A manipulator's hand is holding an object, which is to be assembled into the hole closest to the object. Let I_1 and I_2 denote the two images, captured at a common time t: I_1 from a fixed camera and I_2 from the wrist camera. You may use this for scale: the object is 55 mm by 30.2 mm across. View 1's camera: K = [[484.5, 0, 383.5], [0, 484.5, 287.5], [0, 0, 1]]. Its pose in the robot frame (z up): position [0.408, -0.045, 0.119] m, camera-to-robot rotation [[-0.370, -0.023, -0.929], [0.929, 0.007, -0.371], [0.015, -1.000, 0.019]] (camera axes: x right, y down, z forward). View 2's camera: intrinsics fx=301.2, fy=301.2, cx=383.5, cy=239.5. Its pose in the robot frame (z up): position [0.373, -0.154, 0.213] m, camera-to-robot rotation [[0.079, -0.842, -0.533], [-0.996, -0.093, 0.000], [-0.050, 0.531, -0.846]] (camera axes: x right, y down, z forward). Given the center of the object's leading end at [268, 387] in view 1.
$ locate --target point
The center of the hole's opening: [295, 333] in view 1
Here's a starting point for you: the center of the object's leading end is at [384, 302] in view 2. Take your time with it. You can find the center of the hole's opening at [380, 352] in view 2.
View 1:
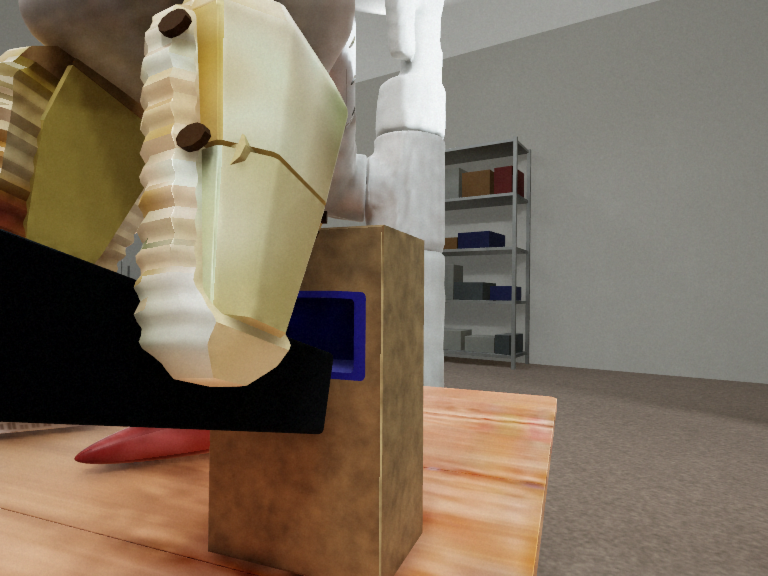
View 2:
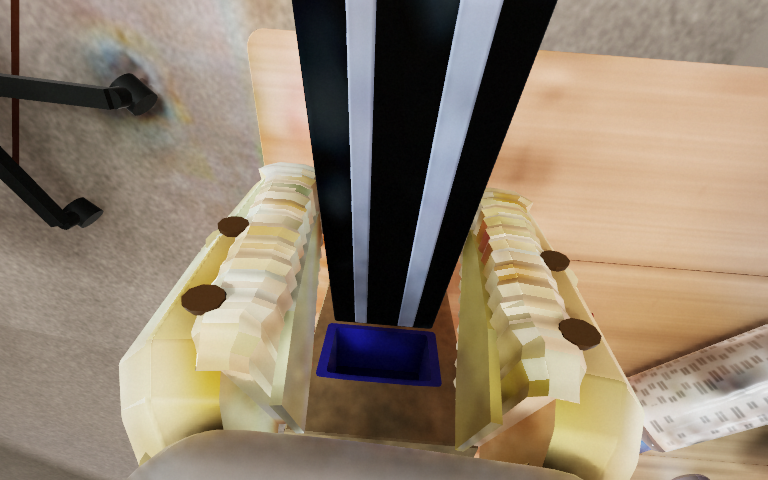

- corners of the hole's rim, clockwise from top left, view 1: [242, 296], [354, 297], [353, 373], [241, 365]
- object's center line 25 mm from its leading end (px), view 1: [227, 380]
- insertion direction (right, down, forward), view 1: [0.37, 0.02, 0.93]
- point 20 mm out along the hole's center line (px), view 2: [383, 328]
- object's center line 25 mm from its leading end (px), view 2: [387, 278]
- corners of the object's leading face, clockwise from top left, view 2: [342, 278], [430, 285], [432, 330], [334, 321]
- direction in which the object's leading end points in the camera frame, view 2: [-0.06, 0.67, 0.74]
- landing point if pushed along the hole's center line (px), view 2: [382, 325]
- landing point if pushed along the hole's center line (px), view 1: [294, 380]

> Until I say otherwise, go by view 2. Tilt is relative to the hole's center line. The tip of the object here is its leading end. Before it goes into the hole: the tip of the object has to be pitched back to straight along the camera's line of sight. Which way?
Toward the lens

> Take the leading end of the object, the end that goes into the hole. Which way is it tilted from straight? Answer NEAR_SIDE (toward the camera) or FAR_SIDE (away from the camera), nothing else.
FAR_SIDE

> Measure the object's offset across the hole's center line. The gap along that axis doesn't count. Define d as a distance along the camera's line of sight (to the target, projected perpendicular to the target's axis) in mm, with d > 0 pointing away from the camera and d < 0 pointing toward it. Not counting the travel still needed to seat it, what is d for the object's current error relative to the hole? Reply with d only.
20

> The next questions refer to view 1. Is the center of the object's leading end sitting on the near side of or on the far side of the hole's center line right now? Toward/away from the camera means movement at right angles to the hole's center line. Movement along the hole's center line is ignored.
far side

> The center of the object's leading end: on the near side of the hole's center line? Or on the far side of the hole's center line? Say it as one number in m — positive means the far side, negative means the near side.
0.005
